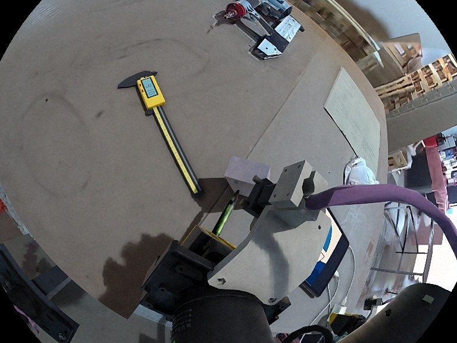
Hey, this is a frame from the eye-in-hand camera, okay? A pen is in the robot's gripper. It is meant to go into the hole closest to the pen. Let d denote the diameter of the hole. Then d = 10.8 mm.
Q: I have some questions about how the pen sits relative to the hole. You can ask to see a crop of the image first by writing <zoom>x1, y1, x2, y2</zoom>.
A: <zoom>170, 130, 270, 230</zoom>
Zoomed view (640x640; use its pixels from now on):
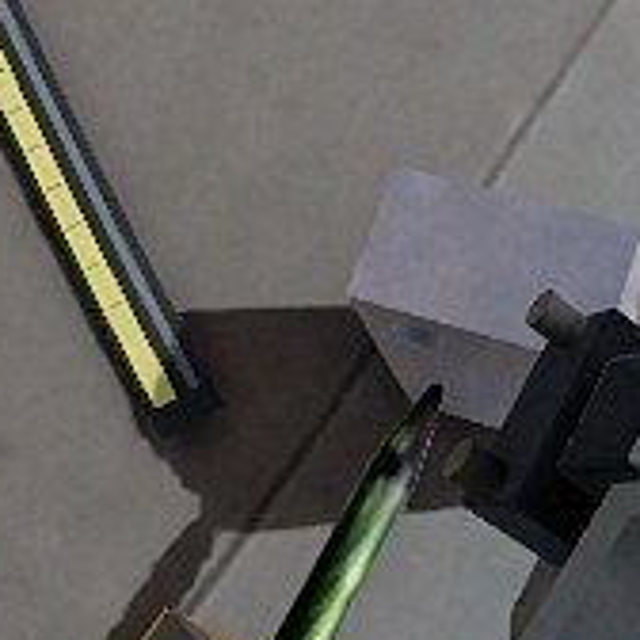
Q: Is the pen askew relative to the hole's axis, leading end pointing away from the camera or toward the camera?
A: Away
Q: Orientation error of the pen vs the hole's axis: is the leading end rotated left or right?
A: Right
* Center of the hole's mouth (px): x=417, y=335
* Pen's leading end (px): x=439, y=382
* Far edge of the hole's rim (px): x=415, y=342
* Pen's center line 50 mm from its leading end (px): x=318, y=612
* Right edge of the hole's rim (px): x=444, y=345
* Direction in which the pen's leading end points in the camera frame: [0.45, -0.78, 0.44]
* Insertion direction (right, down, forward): [0.35, -0.89, 0.30]
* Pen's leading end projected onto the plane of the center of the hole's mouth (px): x=450, y=352
